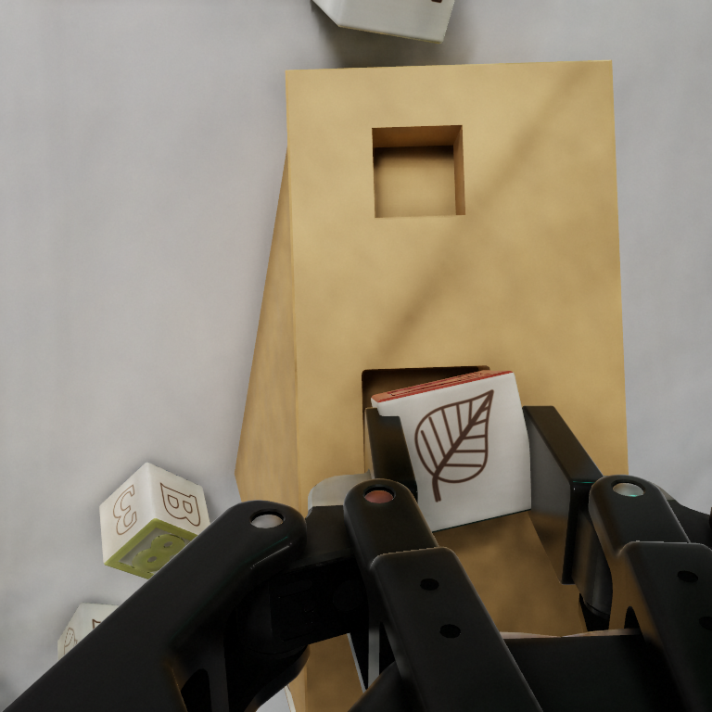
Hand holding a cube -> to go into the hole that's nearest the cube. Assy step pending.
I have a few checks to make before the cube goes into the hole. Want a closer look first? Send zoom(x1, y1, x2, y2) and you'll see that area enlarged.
zoom(290, 310, 540, 560)
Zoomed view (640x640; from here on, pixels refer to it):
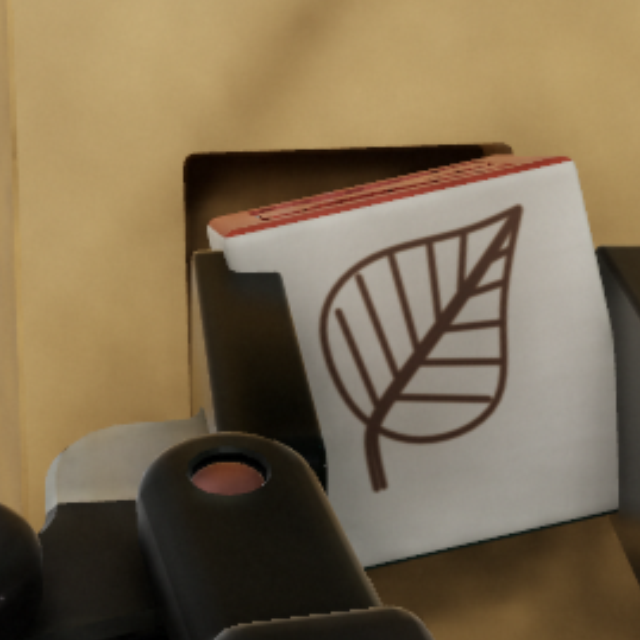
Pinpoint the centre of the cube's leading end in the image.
(387, 336)
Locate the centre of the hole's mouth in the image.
(353, 312)
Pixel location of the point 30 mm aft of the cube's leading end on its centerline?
(438, 370)
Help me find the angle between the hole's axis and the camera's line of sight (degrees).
7.1 degrees
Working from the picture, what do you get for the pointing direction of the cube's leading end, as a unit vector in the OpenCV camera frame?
[-0.03, 0.01, 1.00]
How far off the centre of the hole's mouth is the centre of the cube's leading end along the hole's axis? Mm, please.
Can't tell exactly when looking along the axis: probably 0 to 10 mm. A side view would help.
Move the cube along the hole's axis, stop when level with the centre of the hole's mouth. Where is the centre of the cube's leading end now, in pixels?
(381, 331)
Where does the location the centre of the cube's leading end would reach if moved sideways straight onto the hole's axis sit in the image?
(358, 317)
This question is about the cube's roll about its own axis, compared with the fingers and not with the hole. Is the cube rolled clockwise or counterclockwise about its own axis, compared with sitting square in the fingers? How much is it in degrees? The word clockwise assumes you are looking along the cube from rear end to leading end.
Counterclockwise, 11.4 degrees
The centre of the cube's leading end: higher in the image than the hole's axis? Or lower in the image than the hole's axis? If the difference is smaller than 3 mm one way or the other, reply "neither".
neither
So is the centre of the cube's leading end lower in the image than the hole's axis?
Yes
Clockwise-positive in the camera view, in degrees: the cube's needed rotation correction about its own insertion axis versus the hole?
10.7°
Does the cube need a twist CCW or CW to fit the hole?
It needs a 10.7° twist CW.
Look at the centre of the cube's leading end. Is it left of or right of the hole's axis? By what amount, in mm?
Right, 3 mm
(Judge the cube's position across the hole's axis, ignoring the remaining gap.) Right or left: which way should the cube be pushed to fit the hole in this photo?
It should be pushed to the left.
